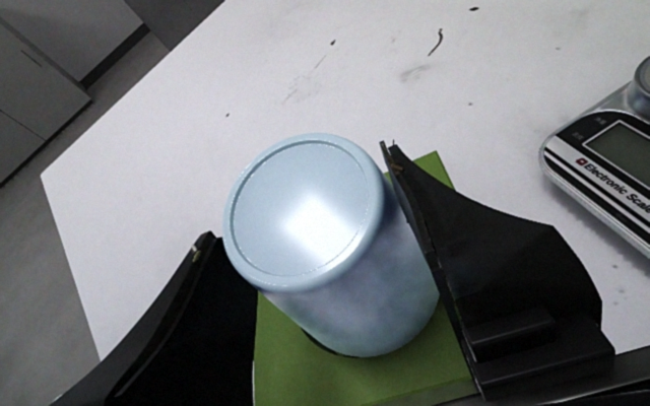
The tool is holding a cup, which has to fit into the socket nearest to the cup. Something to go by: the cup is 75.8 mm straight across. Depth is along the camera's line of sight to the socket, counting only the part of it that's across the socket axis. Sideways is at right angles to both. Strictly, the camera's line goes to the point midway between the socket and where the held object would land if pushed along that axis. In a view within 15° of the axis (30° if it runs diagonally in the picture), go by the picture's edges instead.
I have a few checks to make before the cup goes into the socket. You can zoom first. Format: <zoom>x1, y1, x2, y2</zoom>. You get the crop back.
<zoom>220, 76, 550, 406</zoom>
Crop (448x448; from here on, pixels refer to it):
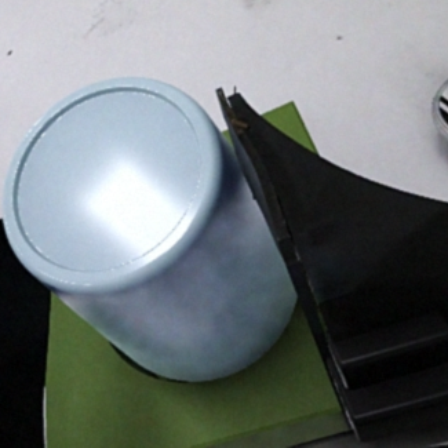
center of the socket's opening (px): (188, 269)
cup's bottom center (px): (192, 269)
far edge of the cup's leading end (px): (130, 204)
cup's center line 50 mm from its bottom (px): (146, 219)
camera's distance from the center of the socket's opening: 20.2 cm
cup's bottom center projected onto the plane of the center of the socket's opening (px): (199, 276)
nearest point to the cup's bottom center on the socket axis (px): (180, 261)
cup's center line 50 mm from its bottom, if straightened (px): (127, 201)
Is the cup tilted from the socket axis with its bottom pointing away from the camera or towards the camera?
away
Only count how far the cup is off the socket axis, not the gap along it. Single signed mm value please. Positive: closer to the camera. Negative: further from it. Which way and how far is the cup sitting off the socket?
5.7
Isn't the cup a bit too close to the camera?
Yes
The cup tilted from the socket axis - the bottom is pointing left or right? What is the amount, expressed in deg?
0°
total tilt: 11°
